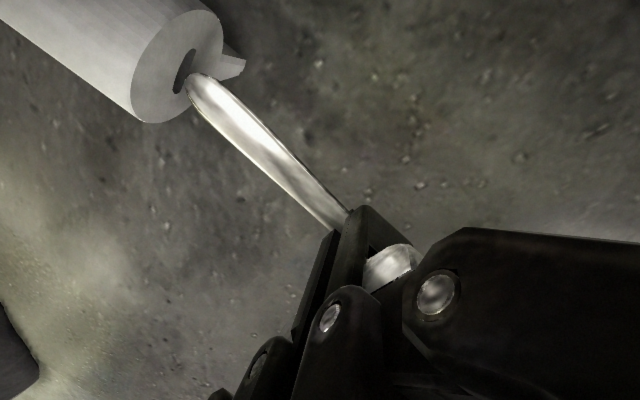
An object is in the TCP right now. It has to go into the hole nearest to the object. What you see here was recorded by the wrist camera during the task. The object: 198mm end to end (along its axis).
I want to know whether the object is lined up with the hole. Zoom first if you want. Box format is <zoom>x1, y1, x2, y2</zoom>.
<zoom>150, 10, 320, 180</zoom>
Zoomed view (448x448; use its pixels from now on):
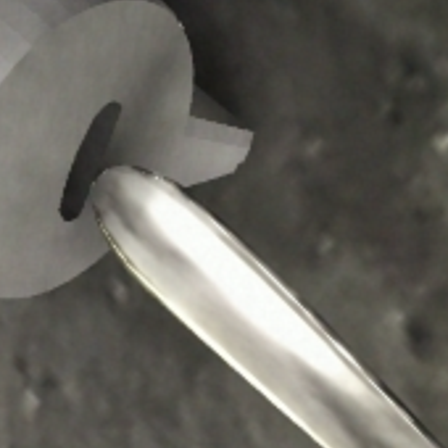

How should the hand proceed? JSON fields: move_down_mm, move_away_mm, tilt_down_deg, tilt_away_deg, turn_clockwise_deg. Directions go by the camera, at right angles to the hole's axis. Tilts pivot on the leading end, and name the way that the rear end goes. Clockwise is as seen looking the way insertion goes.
{"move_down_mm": -0.5, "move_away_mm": -1.9, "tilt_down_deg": -5, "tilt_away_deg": 2, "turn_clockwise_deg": 0}
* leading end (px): (100, 181)
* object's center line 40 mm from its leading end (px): (376, 435)
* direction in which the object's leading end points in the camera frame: [-0.73, -0.67, -0.11]
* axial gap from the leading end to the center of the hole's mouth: 1.1 mm
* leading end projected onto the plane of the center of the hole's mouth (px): (91, 174)
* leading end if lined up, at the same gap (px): (95, 171)
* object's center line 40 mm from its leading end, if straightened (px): (397, 410)
